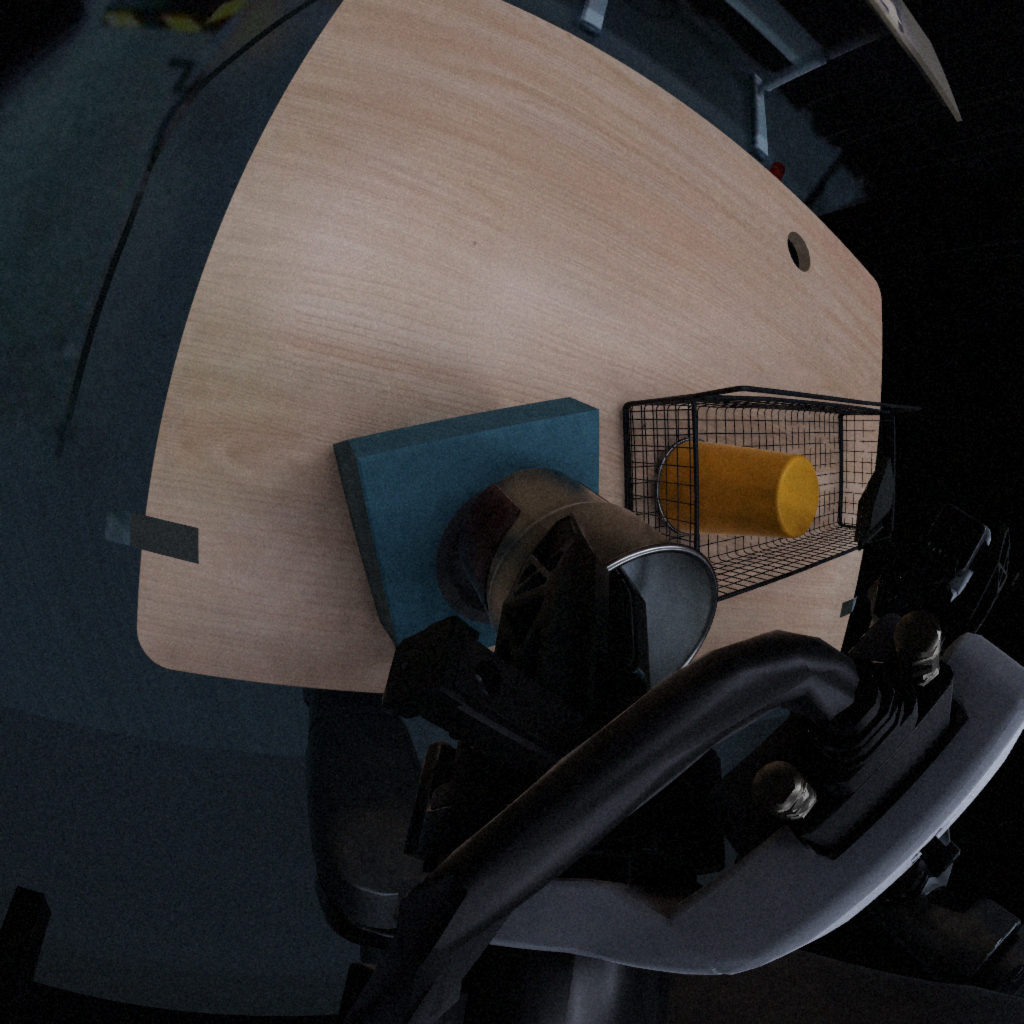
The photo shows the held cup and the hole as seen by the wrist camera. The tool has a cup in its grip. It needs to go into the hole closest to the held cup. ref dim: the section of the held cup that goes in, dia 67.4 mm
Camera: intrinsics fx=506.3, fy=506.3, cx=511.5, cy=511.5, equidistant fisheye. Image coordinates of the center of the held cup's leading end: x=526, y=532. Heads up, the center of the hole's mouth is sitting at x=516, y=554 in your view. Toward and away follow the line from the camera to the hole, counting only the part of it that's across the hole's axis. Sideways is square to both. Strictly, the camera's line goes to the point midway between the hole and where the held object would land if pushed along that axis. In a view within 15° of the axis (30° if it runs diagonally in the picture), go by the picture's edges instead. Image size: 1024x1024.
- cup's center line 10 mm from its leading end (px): x=535, y=542
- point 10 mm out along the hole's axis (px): x=525, y=563
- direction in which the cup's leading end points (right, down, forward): [-0.39, -0.43, 0.82]
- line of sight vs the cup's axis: 38 deg
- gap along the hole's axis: 18.9 mm
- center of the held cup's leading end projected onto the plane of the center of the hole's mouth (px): x=509, y=515
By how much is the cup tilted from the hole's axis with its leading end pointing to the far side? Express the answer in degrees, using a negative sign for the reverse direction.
0
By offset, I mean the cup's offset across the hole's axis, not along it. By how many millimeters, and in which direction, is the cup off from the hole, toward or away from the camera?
20.5 mm toward the camera
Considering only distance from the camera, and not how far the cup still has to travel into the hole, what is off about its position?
It is too close to the camera
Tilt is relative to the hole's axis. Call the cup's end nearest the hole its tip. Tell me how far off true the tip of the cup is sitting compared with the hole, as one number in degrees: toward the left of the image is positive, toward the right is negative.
-2°
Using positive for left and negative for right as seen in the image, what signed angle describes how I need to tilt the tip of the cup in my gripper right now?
2°
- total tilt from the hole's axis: 2 deg
